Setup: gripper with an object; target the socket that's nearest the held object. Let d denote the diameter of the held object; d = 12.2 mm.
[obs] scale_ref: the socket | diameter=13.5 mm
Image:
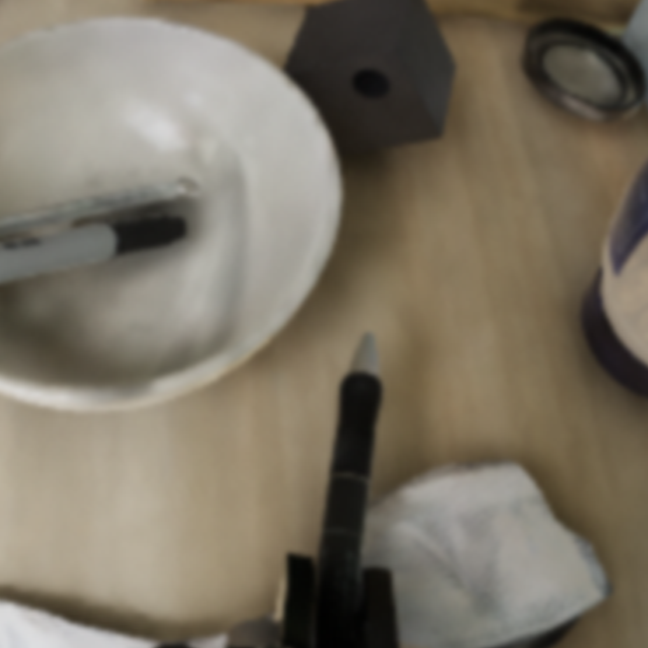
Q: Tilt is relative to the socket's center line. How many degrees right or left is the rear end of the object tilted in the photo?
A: 4° right.
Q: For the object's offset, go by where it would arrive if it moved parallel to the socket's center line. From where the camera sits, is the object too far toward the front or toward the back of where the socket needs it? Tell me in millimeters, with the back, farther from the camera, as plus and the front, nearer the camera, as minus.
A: +4.4 mm
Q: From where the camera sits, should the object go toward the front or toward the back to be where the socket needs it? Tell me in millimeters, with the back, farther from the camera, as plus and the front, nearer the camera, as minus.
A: -4.4 mm
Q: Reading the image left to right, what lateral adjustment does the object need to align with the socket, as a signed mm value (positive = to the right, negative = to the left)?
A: -18.5 mm
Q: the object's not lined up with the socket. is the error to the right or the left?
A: to the right
